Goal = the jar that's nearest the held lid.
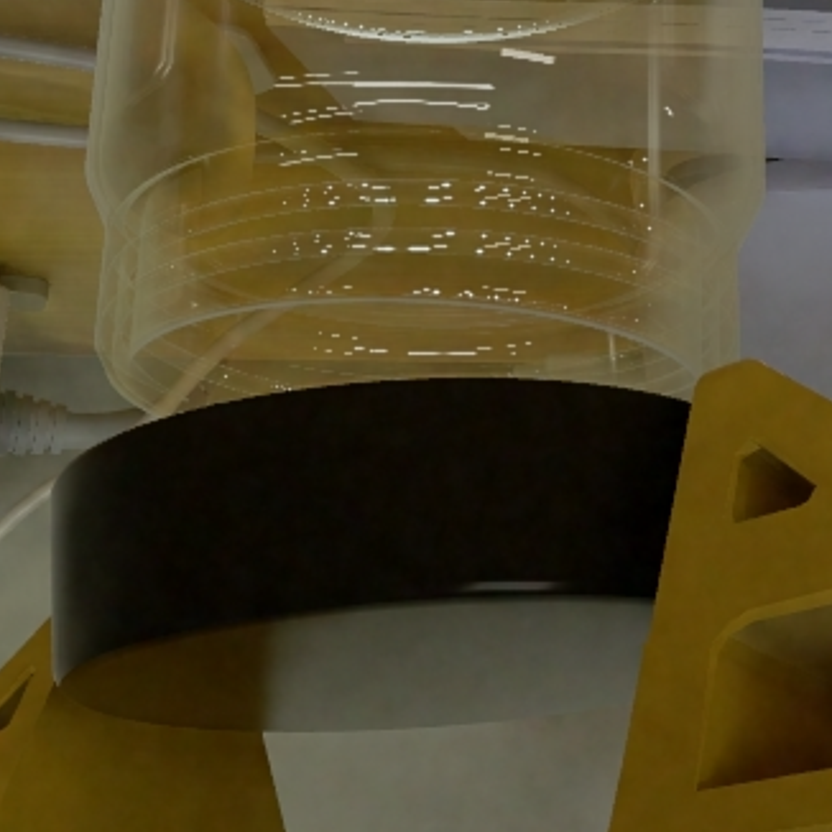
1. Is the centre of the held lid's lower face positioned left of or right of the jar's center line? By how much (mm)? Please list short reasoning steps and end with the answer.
Leading end at (405, 484), jar at (410, 395)
Gap along the axis ≈ 6.5 mm
Pushed straight on, it lands at (409, 395)
Its miss has a component of 1.0 px left
Scale that way ≈ 13.98 px/mm
Offset = 1.0 / 13.98 = 0.1 mm
=> 0.1 mm left

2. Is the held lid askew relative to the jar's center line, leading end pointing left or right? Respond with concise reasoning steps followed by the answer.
Leading end at (405, 484)
10 mm back along its center line: (417, 624)
If it were straight, that would be at (399, 625)
The difference has a component of 18.1 px right
At about 14.6 px/mm, that's 18.1 / 14.6 = 1.2 mm
Its tail end leans asin(1.2 / 10) = 7° that way, so its leading end points left
=> Left

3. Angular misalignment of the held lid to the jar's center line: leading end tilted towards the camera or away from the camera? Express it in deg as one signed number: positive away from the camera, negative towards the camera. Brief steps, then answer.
If it were straight, the held lid would be seen about 77° from end-on
It's seen about 74° from end-on
Its tail end leans 77 - 74 = 3° towards the camera, so its leading end points away from the camera
=> 3
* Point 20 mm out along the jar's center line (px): (397, 676)
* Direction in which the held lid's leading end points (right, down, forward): [-0.06, -0.94, 0.34]
